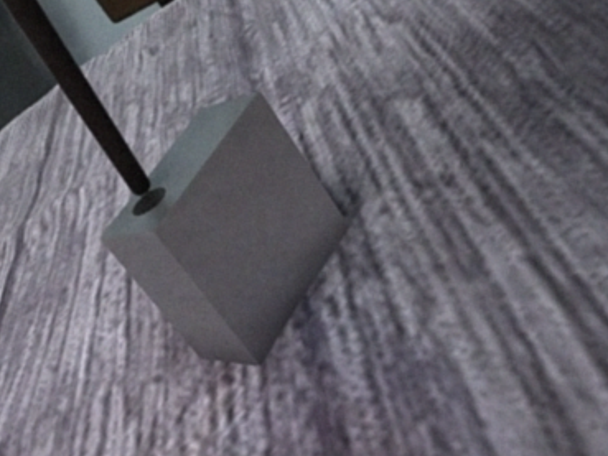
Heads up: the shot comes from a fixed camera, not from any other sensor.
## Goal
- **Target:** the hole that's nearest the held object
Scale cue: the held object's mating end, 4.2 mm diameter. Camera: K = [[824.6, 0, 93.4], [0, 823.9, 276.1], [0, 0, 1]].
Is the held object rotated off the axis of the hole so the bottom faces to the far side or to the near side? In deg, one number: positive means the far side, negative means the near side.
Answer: -1
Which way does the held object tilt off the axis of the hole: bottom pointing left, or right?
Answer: Left
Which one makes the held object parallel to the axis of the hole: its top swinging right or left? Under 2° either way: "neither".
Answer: Left
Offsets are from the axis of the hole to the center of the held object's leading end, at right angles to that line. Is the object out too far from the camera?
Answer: Yes
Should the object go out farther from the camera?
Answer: No
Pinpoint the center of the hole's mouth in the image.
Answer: (148, 201)
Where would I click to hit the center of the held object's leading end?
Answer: (143, 190)
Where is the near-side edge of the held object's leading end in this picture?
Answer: (146, 194)
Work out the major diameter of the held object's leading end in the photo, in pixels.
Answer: 22
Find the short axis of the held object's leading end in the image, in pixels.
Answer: 8
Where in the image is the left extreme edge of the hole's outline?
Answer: (132, 214)
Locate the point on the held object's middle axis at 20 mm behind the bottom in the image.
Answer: (81, 95)
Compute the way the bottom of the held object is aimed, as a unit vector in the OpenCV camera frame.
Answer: [0.54, 0.75, 0.39]
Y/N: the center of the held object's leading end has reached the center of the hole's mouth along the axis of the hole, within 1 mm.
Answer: Yes
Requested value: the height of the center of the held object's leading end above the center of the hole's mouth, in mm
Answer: 1
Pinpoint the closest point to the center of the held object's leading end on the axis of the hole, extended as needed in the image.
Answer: (146, 198)
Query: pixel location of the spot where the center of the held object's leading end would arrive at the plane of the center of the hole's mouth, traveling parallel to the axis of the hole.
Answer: (146, 194)
